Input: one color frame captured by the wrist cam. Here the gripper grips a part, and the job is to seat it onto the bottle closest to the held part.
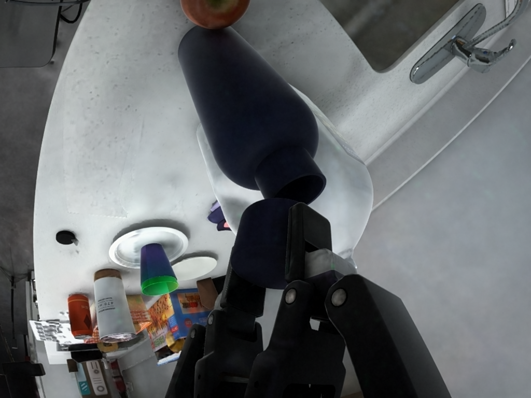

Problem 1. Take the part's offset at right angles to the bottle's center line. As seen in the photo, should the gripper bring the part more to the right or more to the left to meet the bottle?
It should bring it more to the right.

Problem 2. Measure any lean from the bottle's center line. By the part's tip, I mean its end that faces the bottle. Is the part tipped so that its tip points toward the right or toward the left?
Its tip points toward the right.

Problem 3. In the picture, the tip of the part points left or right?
right

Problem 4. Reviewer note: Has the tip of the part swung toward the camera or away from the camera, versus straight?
The tip has swung 22° away from the camera.

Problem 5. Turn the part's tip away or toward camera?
toward

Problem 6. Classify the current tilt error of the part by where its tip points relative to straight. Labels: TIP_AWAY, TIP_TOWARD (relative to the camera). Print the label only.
TIP_AWAY
